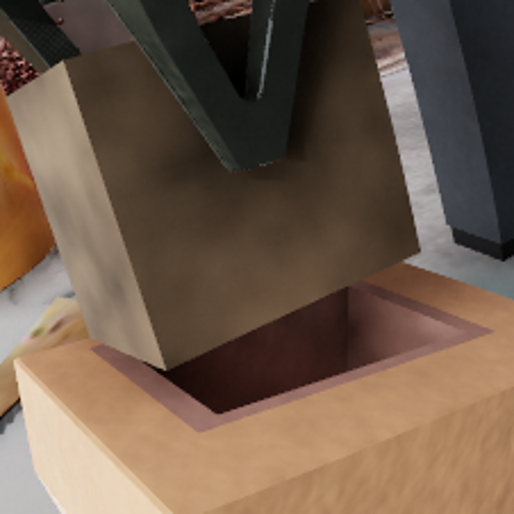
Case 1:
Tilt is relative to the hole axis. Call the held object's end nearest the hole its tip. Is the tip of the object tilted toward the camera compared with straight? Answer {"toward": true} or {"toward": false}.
{"toward": true}
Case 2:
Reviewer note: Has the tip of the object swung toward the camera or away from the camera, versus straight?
The tip has swung 2° toward the camera.
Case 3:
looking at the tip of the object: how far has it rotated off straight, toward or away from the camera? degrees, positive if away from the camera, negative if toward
-2°
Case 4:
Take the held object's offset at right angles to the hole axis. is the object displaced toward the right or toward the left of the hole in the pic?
toward the left
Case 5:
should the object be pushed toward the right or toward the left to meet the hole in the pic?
toward the right
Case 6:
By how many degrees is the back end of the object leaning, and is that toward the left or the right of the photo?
13°, toward the left.
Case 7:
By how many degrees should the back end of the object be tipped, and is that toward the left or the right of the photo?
13°, toward the right.
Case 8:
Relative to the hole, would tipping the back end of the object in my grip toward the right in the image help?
Yes
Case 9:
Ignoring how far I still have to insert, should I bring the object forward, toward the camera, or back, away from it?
I should bring it forward.
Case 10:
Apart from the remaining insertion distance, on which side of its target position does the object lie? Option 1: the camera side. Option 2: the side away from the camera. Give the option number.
2
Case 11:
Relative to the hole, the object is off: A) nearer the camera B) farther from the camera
B
